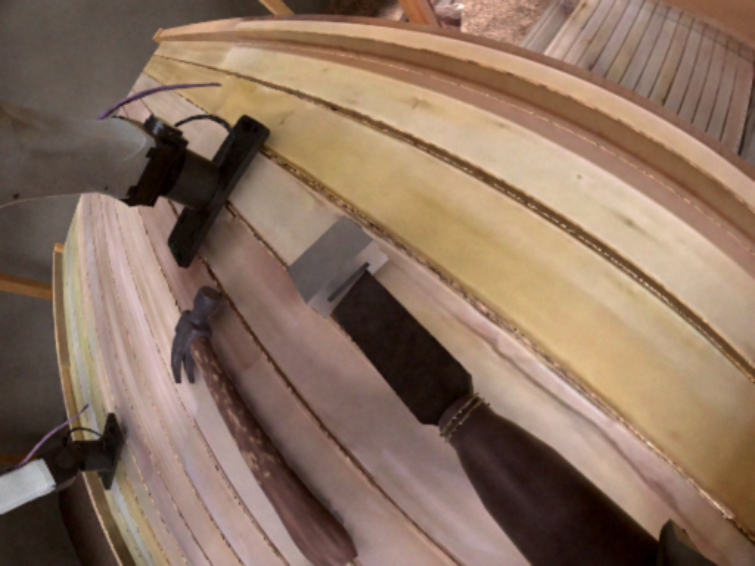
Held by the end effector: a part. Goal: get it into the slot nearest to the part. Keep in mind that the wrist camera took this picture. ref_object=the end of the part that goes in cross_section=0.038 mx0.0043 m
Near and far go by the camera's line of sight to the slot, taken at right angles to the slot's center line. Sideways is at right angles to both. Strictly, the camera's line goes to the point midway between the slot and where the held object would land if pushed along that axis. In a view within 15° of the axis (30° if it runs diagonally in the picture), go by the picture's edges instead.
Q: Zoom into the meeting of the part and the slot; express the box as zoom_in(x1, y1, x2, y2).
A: zoom_in(300, 250, 510, 460)
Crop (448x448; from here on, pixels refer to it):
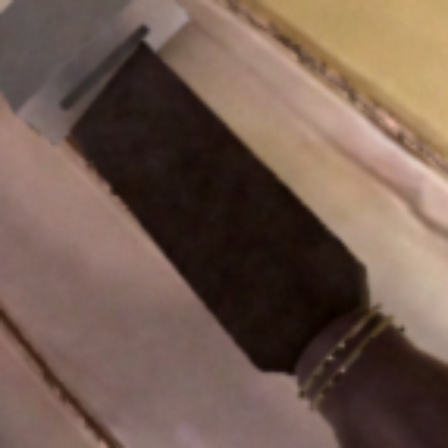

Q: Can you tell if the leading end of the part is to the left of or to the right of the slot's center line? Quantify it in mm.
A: left, 3.4 mm

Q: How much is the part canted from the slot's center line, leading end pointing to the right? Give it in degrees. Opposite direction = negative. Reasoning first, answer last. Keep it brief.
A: Leading end at [105, 86]
50 mm back along its center line: [186, 177]
If it were straight, that would be at [183, 180]
The difference has a component of 3.7 px to the right
At about 3.7 px/mm, that's 3.7 / 3.7 = 1.0 mm
Its tail end leans asin(1.0 / 50) = 1° that way, so its leading end points to the left
Answer: -1

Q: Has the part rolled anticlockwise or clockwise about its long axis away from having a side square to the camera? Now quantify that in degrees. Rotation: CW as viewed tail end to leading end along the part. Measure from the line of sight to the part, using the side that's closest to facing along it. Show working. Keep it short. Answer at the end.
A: Across its leading end, its midline runs from [70, 130] to [142, 40]
Square to the camera, that would run from [62, 124] to [149, 47]
So it's rolled about 13° anticlockwise
Answer: anticlockwise, 13 degrees

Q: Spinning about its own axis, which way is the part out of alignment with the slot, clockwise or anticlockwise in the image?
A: It's out anticlockwise.

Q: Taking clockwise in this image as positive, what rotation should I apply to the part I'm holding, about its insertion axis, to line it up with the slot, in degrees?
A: +9°
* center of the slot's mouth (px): [104, 67]
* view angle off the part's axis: 41 degrees
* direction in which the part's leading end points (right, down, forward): [-0.49, -0.47, 0.73]
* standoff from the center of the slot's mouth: 4.1 mm
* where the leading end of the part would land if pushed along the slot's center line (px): [100, 79]
